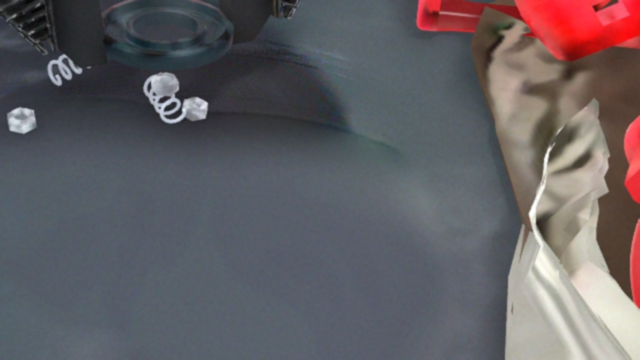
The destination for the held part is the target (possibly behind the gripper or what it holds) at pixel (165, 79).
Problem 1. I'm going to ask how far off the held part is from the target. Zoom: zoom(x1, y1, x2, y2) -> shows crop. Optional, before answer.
zoom(30, 0, 270, 240)
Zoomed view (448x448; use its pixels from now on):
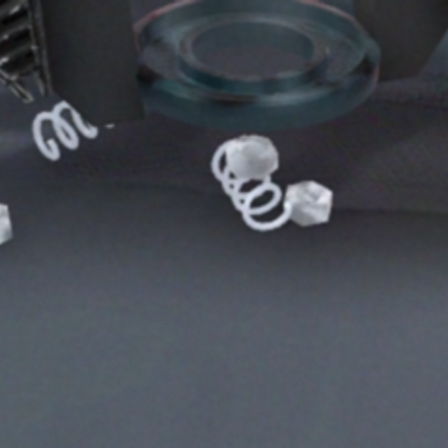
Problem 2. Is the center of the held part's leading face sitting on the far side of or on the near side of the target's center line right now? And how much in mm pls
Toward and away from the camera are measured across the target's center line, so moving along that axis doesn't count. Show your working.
Bottom at (254, 71), target at (252, 148)
Gap along the axis ≈ 17.9 mm
Pushed straight on, it lands at (255, 146)
Its miss has a component of 2.1 px to the far side
Scale that way ≈ 3.1 px/mm
Offset = 2.1 / 3.1 = 0.7 mm
=> 0.7 mm to the far side
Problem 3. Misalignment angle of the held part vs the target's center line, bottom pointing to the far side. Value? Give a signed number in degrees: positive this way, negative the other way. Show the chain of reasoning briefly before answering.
If it were straight, the held part would be seen about 55° from end-on
It's seen about 64° from end-on
Its back end leans 64 - 55 = 9° to the far side, so its bottom points to the near side
=> -9
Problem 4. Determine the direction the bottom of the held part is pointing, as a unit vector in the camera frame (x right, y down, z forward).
[-0.09, 0.79, 0.60]
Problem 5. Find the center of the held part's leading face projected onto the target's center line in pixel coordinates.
(251, 73)
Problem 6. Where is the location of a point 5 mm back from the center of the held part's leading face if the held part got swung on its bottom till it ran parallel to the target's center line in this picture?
(253, 49)
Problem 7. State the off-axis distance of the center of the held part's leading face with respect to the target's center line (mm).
0.8
